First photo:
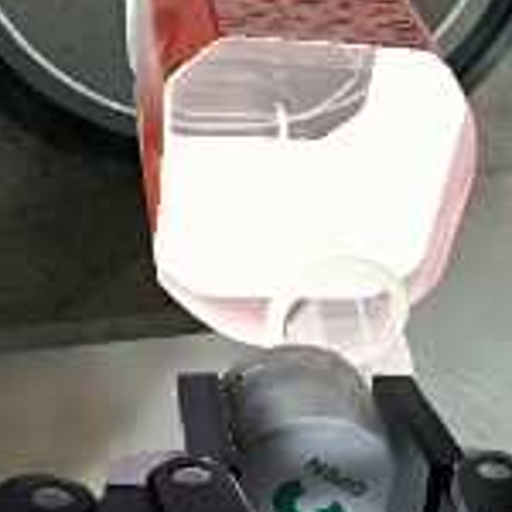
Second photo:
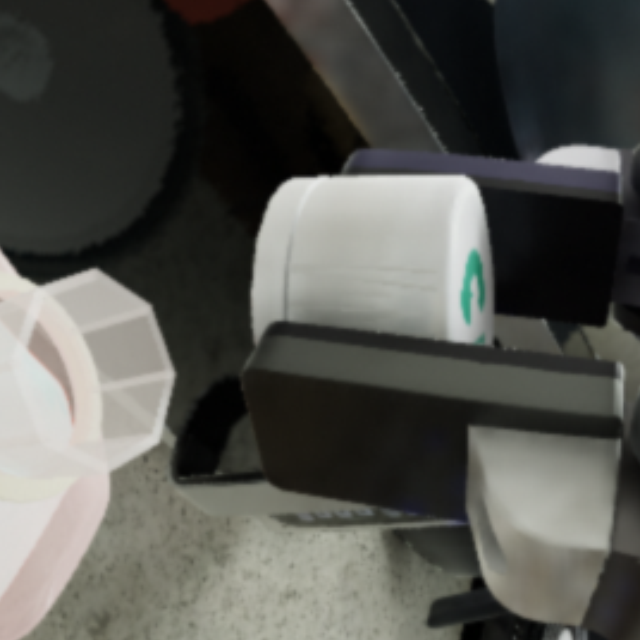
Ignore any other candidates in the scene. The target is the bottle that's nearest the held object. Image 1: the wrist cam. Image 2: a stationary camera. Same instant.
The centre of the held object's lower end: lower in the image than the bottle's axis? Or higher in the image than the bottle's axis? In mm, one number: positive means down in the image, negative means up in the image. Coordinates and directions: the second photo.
-2.0
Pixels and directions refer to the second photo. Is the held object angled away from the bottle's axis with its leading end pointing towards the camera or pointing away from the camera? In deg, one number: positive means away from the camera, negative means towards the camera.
-11
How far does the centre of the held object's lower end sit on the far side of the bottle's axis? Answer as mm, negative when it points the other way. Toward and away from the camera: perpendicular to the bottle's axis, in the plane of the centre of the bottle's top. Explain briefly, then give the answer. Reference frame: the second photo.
The second photo: leading end at [300, 304], bottle at [99, 369]
The first photo: leading end at [287, 417], bottle at [358, 387]
Let g be the gap along the axis, d the offset away from the second photo's camera, and s the offset downward in the second photo
s ≈ -2.0 mm
In the second photo it looks 26.5 mm out along the axis: 0.63 g + 0.78 d + 0.01 s = 26.5
In the first photo it looks 2.2 mm out along the axis: 0.76 g - 0.52 d - 0.38 s = 2.2
Solving: g = 16.2 mm, d = 20.9 mm
So: 20.9
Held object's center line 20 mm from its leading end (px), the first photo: [304, 483]
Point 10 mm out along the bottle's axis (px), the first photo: [367, 424]
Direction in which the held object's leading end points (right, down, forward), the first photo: [0.00, -0.48, 0.88]
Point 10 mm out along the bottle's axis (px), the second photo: [153, 356]
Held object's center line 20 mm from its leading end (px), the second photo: [453, 305]
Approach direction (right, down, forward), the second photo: [-0.76, 0.18, 0.62]
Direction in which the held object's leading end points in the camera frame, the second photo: [-0.89, -0.01, 0.45]
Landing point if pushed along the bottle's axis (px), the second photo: [208, 327]
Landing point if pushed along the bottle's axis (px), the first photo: [276, 353]
